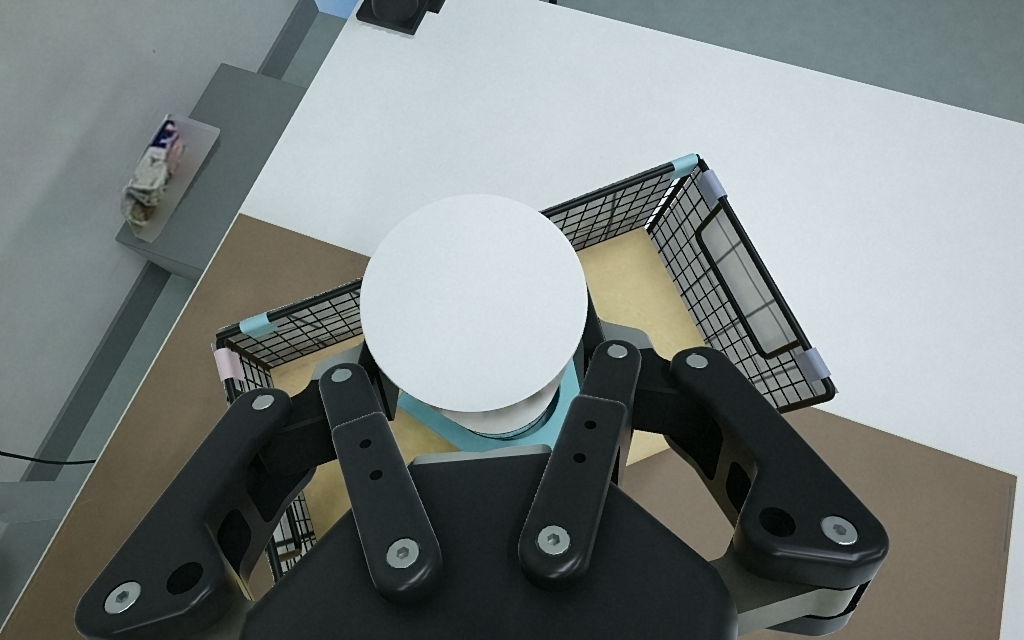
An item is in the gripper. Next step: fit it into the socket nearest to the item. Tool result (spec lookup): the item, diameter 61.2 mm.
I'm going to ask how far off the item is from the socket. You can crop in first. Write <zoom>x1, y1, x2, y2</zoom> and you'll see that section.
<zoom>310, 160, 690, 540</zoom>
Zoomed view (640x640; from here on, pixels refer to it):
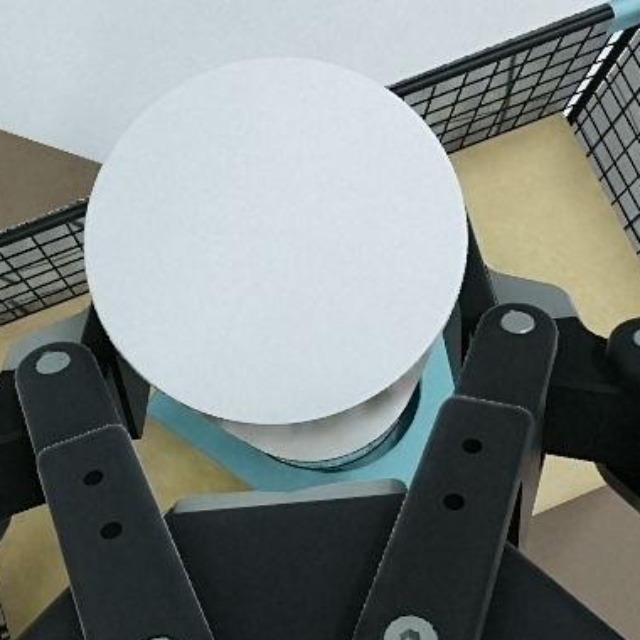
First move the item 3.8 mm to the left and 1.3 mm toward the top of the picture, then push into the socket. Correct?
Not yet. That move goes the wrong way. Tilt the item's upper end 2° toward the top of the picture, pivoting on its leading end. Move the item 3.8 mm to the right and 1.3 mm toward the top of the picture. Then push it straight in.
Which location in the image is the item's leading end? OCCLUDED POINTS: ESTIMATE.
(318, 378)
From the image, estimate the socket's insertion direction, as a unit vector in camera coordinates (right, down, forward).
[0.02, 0.28, 0.96]
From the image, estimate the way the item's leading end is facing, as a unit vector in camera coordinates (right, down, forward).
[0.01, 0.24, 0.97]
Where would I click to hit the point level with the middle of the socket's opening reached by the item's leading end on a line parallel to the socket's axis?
(320, 383)
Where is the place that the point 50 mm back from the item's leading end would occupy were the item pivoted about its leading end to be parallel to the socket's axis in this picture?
(311, 349)
